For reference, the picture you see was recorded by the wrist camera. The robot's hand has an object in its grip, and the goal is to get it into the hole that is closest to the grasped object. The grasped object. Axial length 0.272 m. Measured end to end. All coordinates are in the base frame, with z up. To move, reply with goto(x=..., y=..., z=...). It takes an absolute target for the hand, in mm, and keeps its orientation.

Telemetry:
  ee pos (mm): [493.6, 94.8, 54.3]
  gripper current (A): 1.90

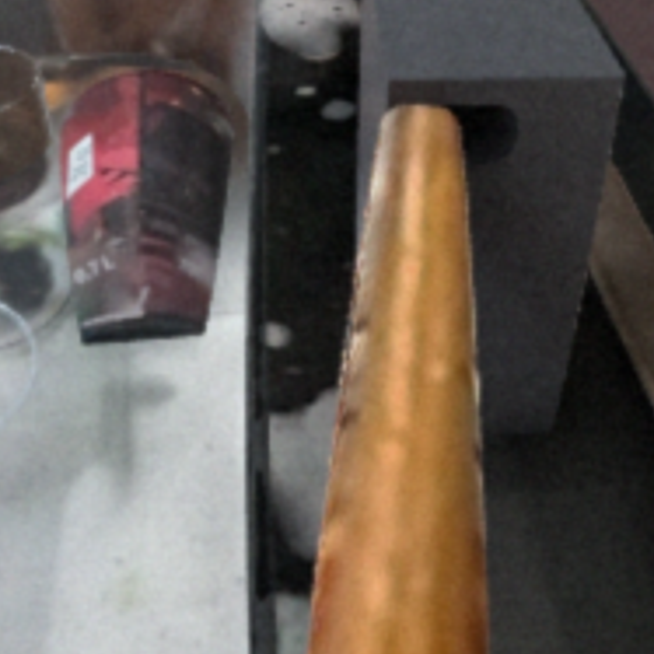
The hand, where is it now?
[493.6, 94.8, 54.3]
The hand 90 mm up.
goto(x=493.6, y=94.8, z=144.3)
